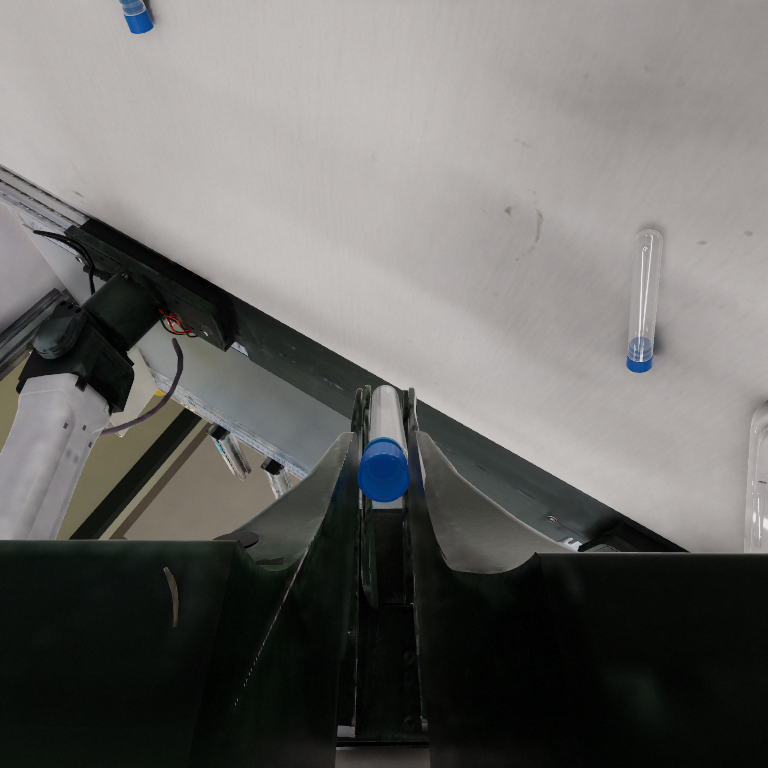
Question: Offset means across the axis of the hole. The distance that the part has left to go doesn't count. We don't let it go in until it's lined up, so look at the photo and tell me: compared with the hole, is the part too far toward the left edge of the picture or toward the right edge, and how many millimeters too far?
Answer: Toward the left edge, 1.5 mm
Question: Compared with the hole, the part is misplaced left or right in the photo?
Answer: Left
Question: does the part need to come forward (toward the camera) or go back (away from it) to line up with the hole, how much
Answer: back, 6.5 mm
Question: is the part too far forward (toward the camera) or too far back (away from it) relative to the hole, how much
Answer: too far forward, 6.5 mm
